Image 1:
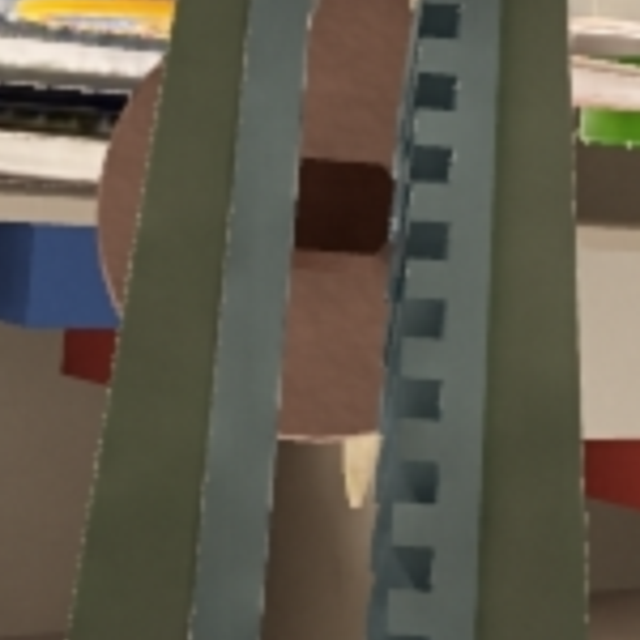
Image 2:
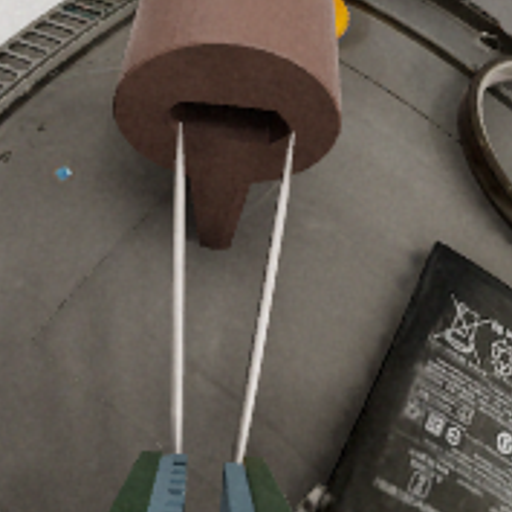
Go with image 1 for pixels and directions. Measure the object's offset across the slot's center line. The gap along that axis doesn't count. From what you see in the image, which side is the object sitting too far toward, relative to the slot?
The left
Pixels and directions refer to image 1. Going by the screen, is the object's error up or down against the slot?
The error is down on the screen.
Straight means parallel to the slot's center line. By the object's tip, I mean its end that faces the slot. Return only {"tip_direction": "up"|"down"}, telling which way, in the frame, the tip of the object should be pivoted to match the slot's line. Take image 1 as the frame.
{"tip_direction": "up"}
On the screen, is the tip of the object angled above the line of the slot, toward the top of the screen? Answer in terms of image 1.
No
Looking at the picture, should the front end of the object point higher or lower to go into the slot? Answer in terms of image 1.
higher
